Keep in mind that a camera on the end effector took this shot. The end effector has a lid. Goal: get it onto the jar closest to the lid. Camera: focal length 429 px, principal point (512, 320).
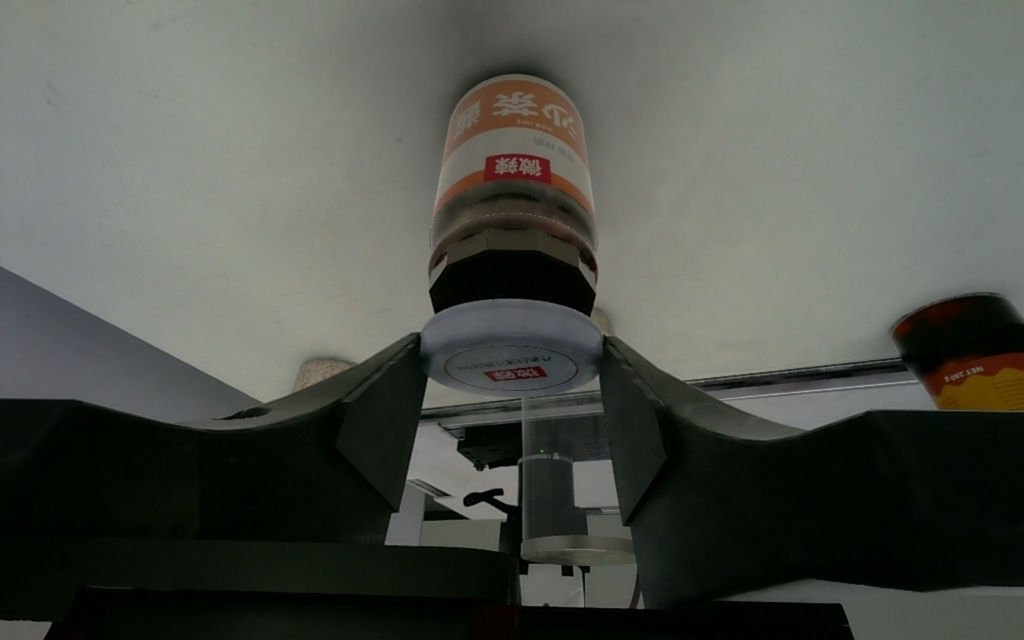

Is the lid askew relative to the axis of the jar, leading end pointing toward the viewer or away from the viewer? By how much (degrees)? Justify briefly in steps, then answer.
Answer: If it were straight, the lid would be seen about 59° from end-on
It's seen about 67° from end-on
Its rear end leans 67 - 59 = 8° away from the viewer, so its leading end points toward the viewer
Final answer: 8° toward

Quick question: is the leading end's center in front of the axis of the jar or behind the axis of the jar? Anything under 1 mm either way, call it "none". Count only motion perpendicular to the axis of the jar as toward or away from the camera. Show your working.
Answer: Leading end at (511, 341), jar at (512, 306)
Gap along the axis ≈ 6.9 mm
Pushed straight on, it lands at (512, 325)
Its miss has a component of 19.1 px away from the viewer
Scale that way ≈ 1.65 px/mm
Offset = 19.1 / 1.65 = 11.6 mm
Final answer: behind

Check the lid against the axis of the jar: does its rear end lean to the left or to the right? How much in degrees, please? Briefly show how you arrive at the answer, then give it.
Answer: Leading end at (511, 341)
10 mm back along its center line: (511, 368)
If it were straight, that would be at (511, 367)
The difference has a component of 0.3 px to the right
At about 2.96 px/mm, that's 0.3 / 2.96 = 0.1 mm
Its rear end leans asin(0.1 / 10) = 1° that way, so its leading end points to the left
Final answer: 1° right

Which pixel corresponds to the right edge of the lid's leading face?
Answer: (601, 343)

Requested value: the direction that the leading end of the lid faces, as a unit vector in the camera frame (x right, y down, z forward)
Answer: [0.01, -0.90, 0.44]

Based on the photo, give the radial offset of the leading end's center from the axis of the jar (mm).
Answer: 11.6
